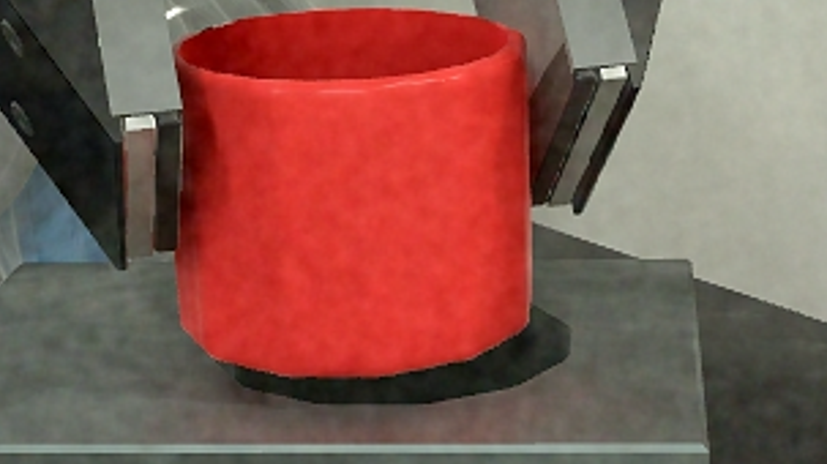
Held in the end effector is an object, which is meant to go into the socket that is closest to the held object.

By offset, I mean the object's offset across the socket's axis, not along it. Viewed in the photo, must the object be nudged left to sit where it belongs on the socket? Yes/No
No
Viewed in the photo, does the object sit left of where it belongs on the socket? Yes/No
Yes
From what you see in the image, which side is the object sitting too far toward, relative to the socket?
The left
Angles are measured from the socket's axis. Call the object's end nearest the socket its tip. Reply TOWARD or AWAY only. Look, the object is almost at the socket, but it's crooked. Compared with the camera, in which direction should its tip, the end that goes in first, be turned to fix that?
TOWARD
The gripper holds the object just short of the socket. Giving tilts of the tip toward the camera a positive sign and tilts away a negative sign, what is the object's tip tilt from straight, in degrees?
-3°
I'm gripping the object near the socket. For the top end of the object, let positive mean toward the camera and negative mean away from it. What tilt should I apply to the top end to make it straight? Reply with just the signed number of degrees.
-3
